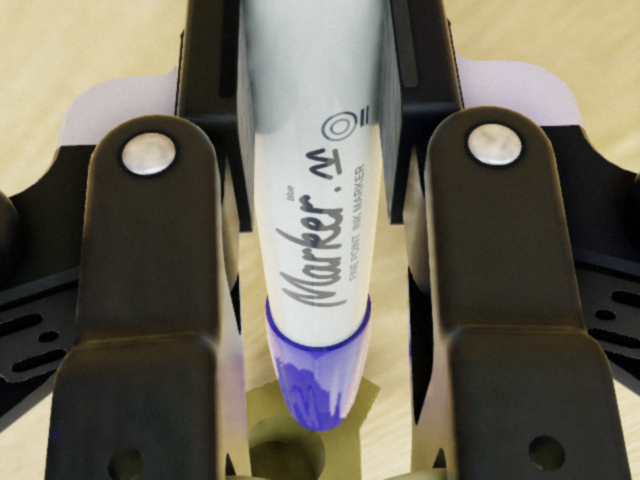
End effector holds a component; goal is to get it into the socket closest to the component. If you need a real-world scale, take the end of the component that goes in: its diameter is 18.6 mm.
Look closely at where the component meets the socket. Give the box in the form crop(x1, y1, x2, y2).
crop(140, 140, 480, 480)
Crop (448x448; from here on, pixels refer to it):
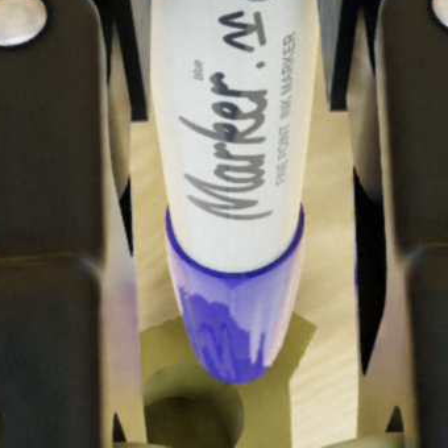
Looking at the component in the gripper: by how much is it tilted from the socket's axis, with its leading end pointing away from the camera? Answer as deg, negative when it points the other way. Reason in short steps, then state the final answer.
Leading end at (236, 345)
50 mm back along its center line: (234, 195)
If it were straight, that would be at (295, 176)
The difference has a component of 33.2 px toward the camera
At about 5.19 px/mm, that's 33.2 / 5.19 = 6.4 mm
Its tail end leans asin(6.4 / 50) = 7° that way, so its leading end points away from the camera
=> 7
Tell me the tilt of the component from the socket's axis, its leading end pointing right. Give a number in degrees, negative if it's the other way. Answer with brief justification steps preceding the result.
Leading end at (236, 345)
50 mm back along its center line: (234, 195)
If it were straight, that would be at (295, 176)
The difference has a component of 51.7 px left
At about 6.81 px/mm, that's 51.7 / 6.81 = 7.6 mm
Its tail end leans asin(7.6 / 50) = 9° that way, so its leading end points right
=> 9
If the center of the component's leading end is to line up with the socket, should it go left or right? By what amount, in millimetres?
Left, 4.3 mm
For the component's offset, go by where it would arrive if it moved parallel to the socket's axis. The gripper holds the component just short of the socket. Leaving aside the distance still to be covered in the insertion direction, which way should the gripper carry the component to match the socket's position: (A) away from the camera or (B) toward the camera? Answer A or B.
B
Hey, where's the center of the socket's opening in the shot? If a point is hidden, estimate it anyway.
(190, 412)
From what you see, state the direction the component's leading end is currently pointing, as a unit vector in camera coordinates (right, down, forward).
[0.01, 0.60, 0.80]
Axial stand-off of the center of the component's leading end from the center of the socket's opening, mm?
11.3 mm
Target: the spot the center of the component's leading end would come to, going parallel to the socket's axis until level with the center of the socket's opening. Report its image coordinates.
(226, 375)
